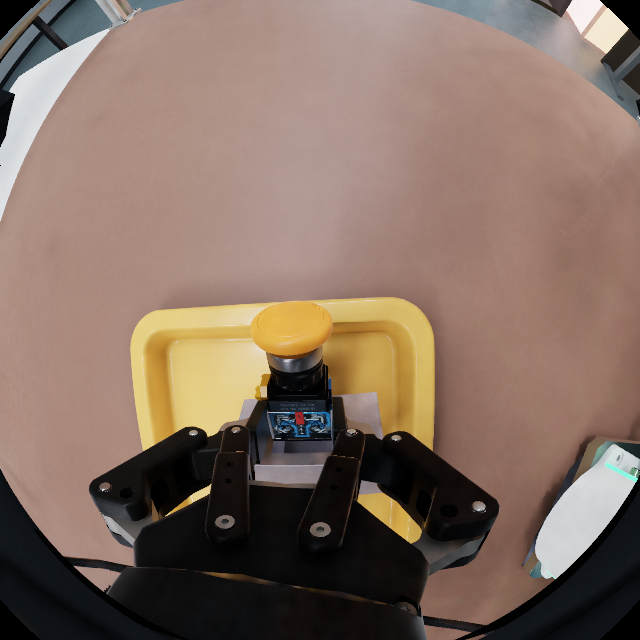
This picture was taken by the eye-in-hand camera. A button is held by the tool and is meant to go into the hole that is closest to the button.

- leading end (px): (303, 423)
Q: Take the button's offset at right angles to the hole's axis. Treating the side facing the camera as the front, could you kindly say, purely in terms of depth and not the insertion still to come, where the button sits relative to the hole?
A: Behind it
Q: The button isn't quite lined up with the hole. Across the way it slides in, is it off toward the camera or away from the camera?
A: away
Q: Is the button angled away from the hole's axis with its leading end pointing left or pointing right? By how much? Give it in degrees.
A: left, 4°
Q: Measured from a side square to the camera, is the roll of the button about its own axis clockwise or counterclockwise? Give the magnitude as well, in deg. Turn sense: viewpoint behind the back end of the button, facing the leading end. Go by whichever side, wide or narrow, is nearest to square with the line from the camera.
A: clockwise, 9°
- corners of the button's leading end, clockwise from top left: (277, 407), (332, 406), (333, 440), (273, 441)
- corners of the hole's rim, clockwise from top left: (277, 414), (335, 412), (336, 451), (271, 453)
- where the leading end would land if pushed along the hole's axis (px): (304, 426)
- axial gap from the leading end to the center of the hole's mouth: 4 mm
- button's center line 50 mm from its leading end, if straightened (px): (289, 364)
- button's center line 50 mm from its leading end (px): (295, 362)
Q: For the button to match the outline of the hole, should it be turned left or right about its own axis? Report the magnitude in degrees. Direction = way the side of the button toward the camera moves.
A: left, 1°
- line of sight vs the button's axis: 39°
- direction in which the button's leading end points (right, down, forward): [0.05, 0.85, 0.52]
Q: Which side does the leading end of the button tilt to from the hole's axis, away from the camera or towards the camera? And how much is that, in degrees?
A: 0°
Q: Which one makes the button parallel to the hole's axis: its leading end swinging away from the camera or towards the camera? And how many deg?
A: 0°
